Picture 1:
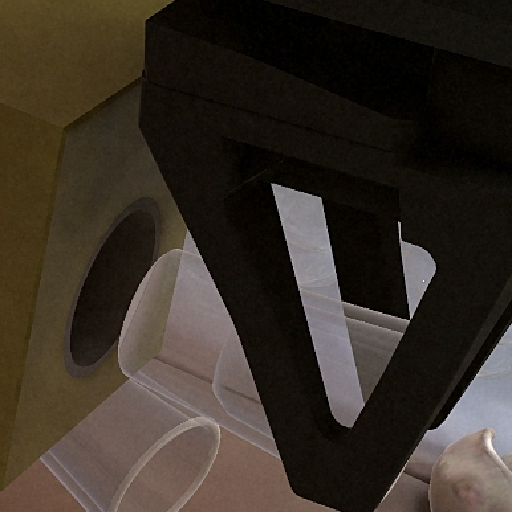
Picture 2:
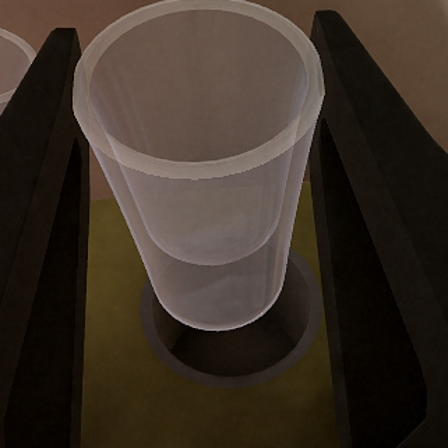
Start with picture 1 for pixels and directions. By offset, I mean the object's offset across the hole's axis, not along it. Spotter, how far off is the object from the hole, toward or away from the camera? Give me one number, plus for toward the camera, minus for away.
-3.0 mm
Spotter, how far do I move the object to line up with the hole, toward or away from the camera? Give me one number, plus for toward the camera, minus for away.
+3.0 mm
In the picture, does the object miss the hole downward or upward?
It misses downward in the picture.
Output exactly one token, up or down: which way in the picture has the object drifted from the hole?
down
